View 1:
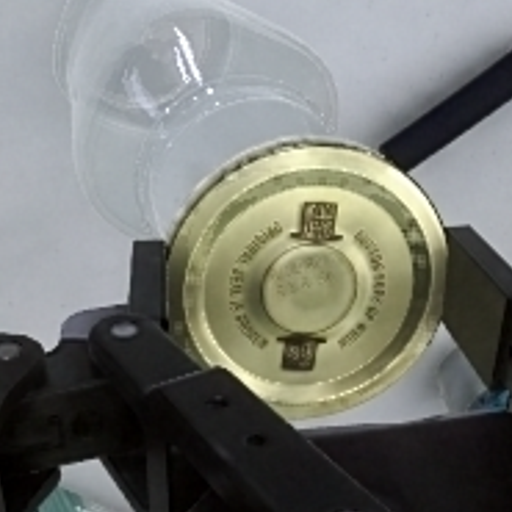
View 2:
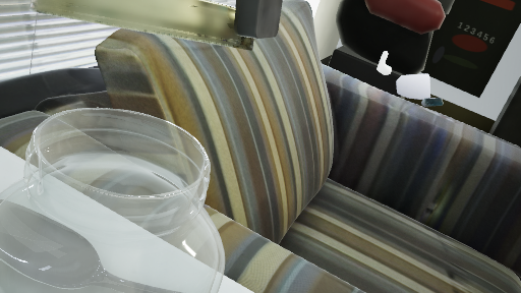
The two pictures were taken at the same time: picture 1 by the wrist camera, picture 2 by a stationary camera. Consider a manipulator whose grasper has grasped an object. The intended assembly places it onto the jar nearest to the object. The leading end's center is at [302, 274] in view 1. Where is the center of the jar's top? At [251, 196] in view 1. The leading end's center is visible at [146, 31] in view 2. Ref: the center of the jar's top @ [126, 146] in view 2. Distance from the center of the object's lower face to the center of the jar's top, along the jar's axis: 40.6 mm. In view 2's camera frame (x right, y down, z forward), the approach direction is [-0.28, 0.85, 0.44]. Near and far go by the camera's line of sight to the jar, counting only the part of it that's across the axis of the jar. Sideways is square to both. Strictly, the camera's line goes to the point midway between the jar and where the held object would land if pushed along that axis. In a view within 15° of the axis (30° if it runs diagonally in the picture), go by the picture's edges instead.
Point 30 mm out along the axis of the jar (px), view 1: [290, 251]
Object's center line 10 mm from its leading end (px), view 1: [310, 290]
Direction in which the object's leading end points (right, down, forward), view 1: [-0.01, -0.15, 0.99]
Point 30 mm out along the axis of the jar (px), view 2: [142, 65]
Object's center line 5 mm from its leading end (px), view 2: [148, 15]
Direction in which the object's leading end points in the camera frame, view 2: [-0.17, 0.97, 0.18]
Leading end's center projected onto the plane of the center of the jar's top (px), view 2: [124, 145]
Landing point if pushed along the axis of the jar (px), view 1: [248, 196]

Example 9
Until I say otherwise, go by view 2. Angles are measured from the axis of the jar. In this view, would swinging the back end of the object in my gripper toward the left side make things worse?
Yes

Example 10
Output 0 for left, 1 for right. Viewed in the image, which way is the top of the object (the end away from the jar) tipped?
0

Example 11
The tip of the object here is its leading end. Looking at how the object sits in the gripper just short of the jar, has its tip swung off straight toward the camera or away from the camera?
Its tip has swung 16.8° toward the camera.

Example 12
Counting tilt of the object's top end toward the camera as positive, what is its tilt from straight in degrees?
-16.8°

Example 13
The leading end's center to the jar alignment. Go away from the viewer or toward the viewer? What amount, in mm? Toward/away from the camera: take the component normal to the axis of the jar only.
1 mm toward

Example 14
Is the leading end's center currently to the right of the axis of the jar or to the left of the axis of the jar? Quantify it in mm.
1 mm left

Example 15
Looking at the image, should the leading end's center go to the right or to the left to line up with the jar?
Right

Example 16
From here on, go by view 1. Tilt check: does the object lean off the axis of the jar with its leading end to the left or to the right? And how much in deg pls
2.6 deg right

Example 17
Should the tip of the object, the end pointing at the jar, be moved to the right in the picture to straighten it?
No

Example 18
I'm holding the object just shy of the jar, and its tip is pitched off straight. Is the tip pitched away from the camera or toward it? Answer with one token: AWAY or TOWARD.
AWAY
